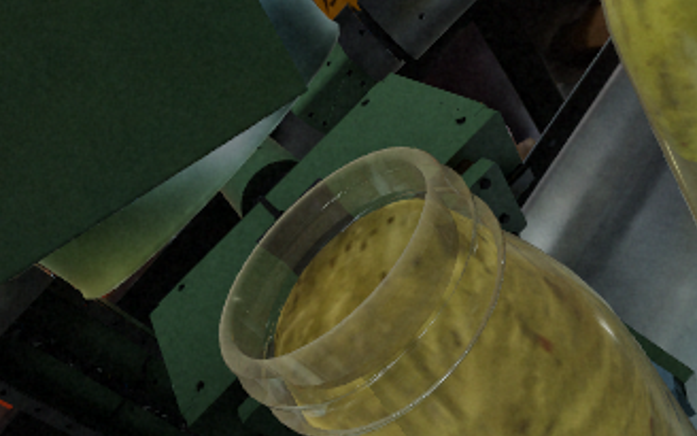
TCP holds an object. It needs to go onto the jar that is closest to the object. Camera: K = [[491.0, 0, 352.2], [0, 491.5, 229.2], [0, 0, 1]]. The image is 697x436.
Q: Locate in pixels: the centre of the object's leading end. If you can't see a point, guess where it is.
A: [214, 156]
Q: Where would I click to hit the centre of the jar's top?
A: [318, 246]
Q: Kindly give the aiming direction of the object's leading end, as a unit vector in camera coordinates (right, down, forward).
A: [0.67, 0.63, 0.39]
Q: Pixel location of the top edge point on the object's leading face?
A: [330, 30]
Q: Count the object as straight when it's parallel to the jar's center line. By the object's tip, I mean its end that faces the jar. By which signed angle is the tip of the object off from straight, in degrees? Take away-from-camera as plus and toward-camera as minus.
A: -4°
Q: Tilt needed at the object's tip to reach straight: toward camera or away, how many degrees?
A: Away, 4°
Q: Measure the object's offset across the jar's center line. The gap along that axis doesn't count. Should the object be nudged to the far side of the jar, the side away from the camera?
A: No
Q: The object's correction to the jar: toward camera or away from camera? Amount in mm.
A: Toward camera, 7.1 mm.
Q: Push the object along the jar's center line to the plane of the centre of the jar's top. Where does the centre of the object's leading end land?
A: [300, 237]
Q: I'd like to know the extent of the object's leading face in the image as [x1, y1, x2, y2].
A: [89, 27, 342, 302]
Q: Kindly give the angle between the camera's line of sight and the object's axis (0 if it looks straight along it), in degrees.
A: 84
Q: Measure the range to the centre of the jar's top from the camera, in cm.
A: 7.6 cm
